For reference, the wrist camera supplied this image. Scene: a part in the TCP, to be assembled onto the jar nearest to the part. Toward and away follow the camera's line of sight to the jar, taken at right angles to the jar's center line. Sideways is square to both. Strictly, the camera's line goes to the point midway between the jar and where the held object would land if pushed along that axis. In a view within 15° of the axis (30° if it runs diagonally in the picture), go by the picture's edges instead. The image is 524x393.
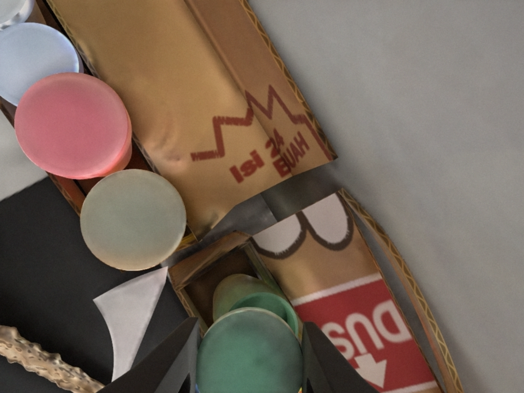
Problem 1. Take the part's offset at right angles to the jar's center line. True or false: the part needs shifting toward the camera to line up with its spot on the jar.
True

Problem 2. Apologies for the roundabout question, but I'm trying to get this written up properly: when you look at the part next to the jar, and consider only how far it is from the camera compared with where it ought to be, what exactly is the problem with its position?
It's too far from the camera

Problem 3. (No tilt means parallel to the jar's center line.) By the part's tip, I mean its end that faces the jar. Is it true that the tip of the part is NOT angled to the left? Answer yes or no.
yes

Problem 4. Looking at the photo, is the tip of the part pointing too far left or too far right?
It's pointing too far right.

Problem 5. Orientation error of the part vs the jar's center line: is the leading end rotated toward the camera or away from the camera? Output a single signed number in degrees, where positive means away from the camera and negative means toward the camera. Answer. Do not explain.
13

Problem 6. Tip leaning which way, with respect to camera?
Away from the camera.

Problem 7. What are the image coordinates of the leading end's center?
(249, 359)

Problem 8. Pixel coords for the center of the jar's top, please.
(260, 331)

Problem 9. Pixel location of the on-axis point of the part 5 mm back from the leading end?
(249, 363)

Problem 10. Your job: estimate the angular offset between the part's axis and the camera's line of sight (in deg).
13°

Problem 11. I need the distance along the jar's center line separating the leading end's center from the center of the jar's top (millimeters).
7 mm

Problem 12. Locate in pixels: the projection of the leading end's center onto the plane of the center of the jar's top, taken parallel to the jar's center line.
(245, 350)
